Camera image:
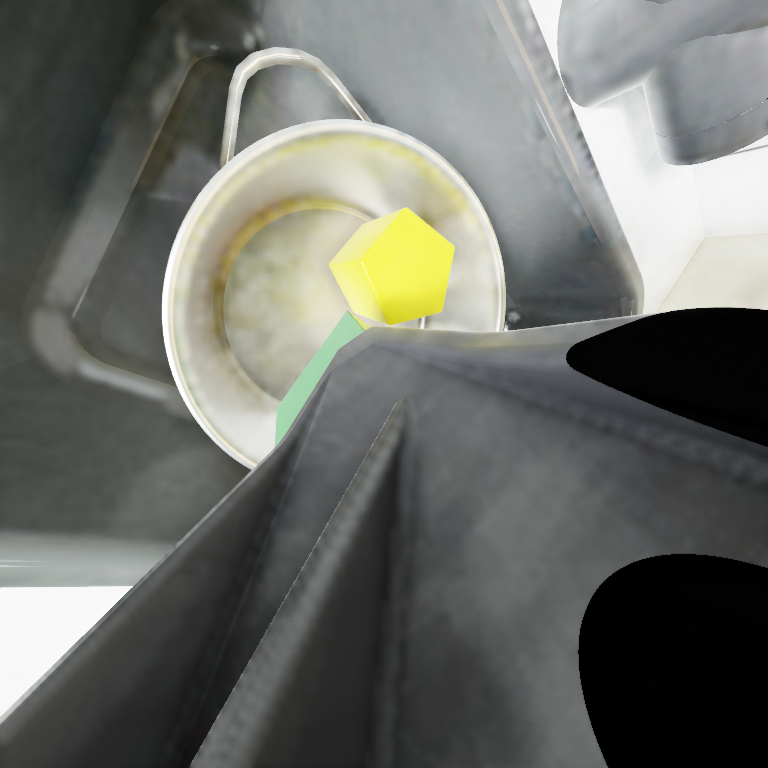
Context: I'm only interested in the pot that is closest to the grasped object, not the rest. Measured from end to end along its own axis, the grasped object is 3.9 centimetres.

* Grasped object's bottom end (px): (344, 380)
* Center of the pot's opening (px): (379, 343)
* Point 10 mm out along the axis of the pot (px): (392, 349)
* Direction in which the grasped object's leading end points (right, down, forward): [-0.31, -0.42, 0.85]
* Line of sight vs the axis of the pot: 28°
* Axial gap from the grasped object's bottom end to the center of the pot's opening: 4 mm
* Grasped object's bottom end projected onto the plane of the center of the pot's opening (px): (340, 376)
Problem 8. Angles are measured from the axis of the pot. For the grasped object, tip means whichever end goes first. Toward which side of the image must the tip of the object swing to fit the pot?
Left
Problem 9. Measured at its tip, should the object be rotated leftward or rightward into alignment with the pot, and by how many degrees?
Leftward, 8°
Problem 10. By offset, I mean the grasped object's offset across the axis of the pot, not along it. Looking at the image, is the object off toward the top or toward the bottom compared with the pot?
It's off toward the bottom of the image.
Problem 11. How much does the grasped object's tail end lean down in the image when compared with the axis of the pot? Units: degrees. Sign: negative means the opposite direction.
5
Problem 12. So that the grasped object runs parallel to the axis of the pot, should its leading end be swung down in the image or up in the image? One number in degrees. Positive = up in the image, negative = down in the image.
-5
